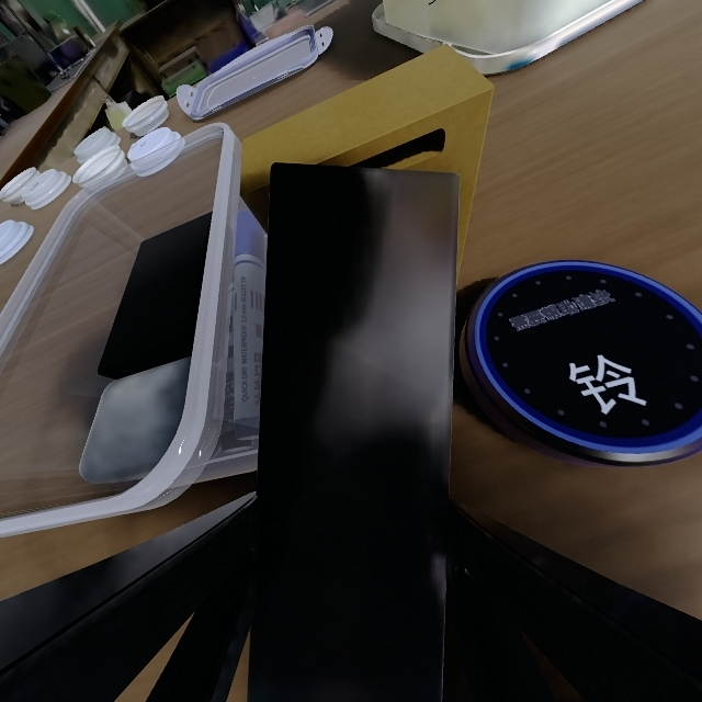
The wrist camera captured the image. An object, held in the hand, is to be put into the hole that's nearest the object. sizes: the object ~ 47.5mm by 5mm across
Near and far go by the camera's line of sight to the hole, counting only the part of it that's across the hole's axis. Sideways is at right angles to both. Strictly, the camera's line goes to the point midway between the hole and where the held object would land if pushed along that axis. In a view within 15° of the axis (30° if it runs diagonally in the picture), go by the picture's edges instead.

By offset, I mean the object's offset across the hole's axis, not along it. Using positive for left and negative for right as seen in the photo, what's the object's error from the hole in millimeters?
-1.8 mm
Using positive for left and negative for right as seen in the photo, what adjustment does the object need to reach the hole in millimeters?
+1.8 mm
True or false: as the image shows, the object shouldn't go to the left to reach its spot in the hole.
False
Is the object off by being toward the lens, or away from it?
Toward the lens, 4.6 mm.
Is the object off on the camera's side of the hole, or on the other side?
the camera's side
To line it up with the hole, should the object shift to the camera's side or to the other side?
the other side
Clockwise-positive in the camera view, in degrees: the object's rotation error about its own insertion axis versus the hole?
15.1°
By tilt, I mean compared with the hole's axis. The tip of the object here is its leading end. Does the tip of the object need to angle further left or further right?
Further left
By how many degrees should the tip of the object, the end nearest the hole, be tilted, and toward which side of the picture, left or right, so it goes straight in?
20.5° to the left
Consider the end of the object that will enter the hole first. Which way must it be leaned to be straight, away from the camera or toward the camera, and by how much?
Away from the camera, 20.7°
